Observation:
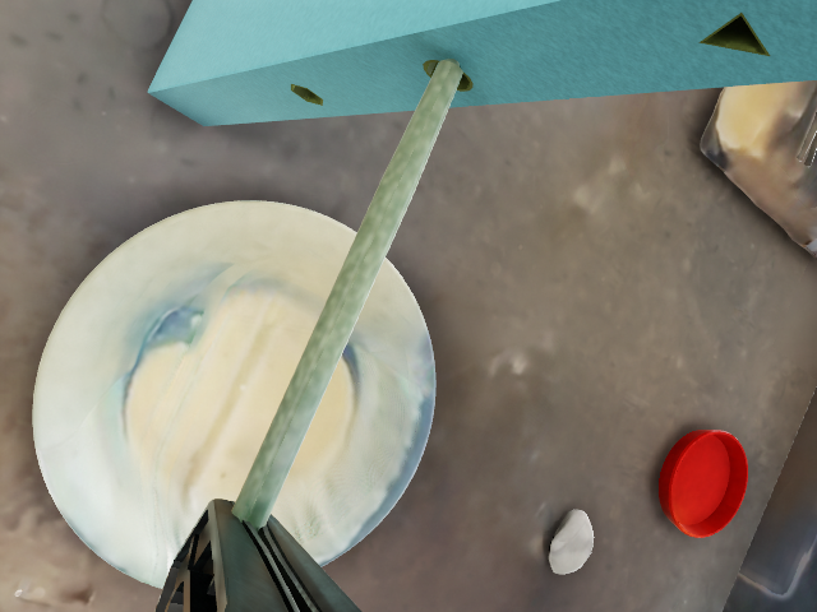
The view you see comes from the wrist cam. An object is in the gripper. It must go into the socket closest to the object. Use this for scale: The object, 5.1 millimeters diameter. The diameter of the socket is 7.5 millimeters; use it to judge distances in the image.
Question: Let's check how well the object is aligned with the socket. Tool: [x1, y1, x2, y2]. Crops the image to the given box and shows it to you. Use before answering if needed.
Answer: [330, 0, 610, 280]
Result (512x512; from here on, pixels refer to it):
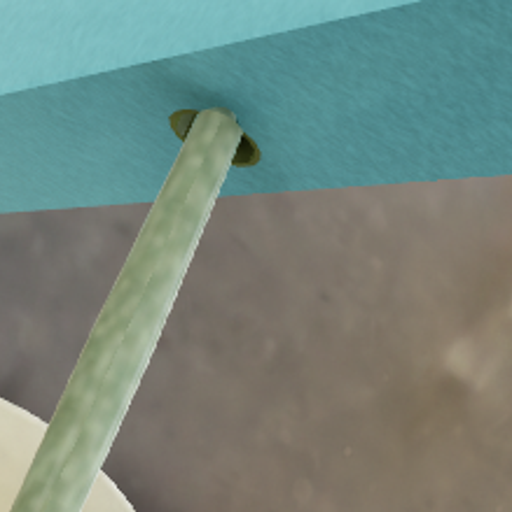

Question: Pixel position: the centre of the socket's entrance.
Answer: [214, 139]

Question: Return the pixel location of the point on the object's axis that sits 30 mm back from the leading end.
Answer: [75, 444]

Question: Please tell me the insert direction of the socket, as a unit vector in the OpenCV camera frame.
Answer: [0.40, -0.91, 0.09]

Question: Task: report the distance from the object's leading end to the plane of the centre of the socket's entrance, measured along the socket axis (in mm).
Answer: 0 mm

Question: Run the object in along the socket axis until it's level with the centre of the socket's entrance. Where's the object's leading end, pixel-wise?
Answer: [226, 110]

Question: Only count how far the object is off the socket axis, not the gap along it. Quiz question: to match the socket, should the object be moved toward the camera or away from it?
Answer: Away from it

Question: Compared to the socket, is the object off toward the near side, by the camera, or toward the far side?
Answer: Toward the near side, 6 mm.
